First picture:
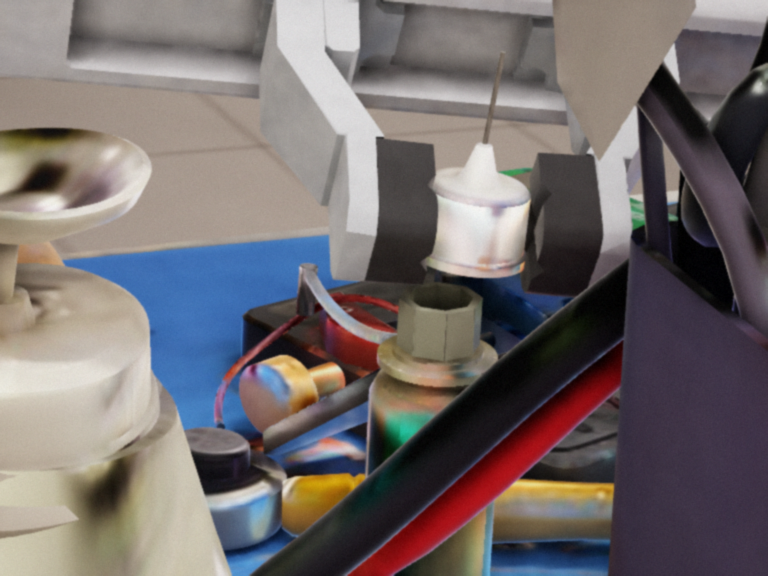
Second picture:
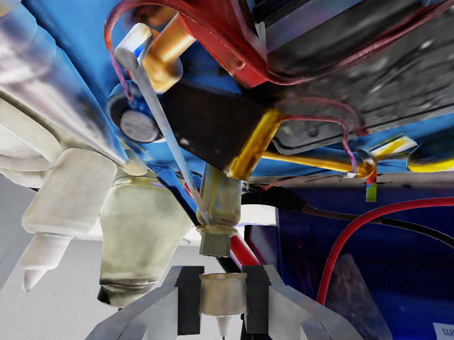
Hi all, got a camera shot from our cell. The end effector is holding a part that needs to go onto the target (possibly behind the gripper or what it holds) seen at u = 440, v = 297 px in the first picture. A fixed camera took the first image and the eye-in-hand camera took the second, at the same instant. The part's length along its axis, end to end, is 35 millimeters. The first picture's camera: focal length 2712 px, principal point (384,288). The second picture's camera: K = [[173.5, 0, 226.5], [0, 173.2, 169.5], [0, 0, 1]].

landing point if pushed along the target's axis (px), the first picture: (464,291)
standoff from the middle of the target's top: 6.4 mm
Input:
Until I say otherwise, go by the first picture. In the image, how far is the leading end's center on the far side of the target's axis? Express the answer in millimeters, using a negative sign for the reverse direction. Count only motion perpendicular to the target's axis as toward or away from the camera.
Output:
3.5
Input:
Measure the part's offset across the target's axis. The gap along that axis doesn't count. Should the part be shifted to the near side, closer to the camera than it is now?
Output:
Yes
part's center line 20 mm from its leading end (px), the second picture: (223,338)
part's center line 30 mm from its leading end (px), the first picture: (494,81)
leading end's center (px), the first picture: (467,255)
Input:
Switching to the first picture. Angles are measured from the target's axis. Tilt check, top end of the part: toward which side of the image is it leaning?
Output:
Right
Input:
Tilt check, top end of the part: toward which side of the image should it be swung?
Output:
Left
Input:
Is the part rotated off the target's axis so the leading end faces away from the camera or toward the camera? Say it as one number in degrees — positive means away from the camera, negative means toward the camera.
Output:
-1
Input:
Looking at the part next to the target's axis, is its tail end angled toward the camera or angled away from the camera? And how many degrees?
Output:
away, 1°
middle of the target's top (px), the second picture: (214,256)
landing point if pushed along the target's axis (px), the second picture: (224,256)
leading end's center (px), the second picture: (223,273)
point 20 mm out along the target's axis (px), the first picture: (447,183)
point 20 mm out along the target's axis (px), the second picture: (208,312)
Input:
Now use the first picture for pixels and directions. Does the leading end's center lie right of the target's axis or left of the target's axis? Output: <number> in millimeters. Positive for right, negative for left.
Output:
3.9
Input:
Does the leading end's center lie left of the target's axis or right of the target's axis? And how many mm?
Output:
right, 3.9 mm
